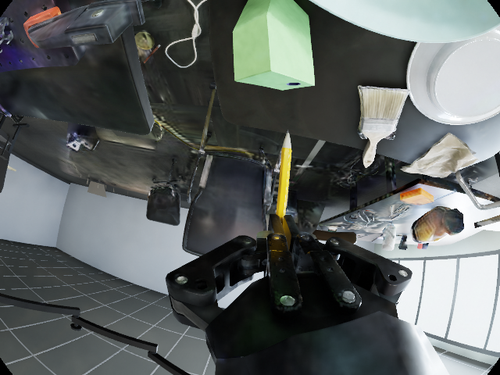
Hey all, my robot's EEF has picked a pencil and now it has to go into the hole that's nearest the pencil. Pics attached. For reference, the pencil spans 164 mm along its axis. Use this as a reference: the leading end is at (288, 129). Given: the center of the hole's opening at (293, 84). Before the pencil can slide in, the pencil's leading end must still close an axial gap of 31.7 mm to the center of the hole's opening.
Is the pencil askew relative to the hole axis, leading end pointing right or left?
Right

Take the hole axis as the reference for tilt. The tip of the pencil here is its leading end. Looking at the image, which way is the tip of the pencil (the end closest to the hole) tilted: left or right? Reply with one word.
right

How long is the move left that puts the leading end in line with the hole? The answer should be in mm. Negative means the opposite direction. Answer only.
-5.2

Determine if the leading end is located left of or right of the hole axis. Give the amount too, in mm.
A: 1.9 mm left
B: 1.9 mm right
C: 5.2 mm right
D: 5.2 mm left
D

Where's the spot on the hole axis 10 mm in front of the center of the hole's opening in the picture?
(294, 98)

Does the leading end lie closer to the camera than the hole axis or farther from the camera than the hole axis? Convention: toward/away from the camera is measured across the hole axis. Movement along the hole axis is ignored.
Farther

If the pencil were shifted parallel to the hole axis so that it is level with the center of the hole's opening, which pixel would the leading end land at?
(286, 87)
